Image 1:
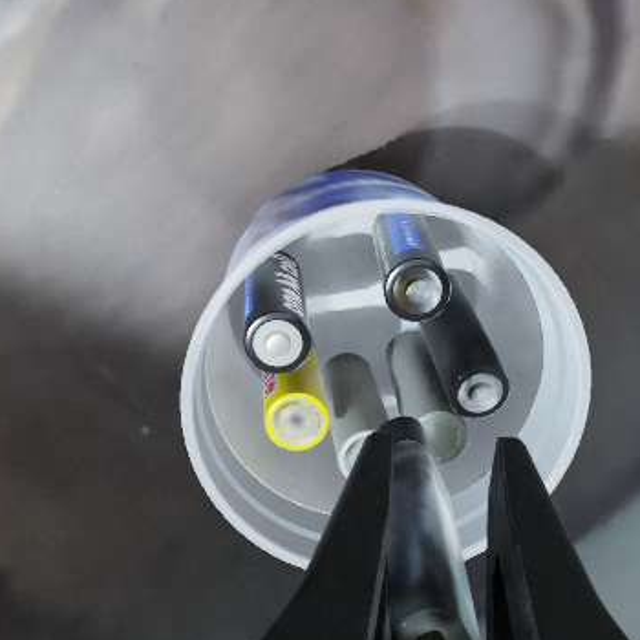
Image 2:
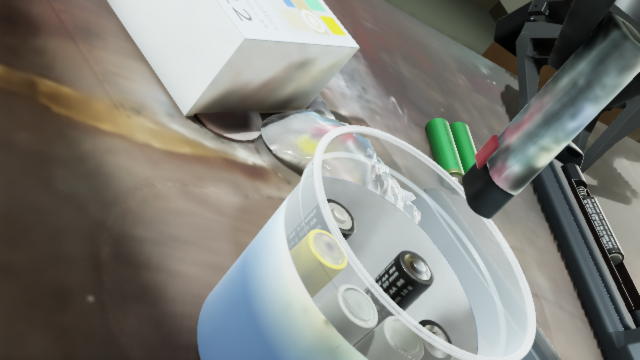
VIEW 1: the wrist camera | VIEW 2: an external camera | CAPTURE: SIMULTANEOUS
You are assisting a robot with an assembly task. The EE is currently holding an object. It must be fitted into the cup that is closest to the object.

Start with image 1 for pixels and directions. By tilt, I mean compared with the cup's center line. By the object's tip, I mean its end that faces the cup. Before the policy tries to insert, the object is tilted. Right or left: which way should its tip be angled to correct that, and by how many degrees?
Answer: Left, 5 degrees

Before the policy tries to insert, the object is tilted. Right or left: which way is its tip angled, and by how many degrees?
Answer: Right, 5 degrees

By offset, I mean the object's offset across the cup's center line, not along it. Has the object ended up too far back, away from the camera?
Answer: Yes

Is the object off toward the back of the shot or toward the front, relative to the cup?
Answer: Toward the back
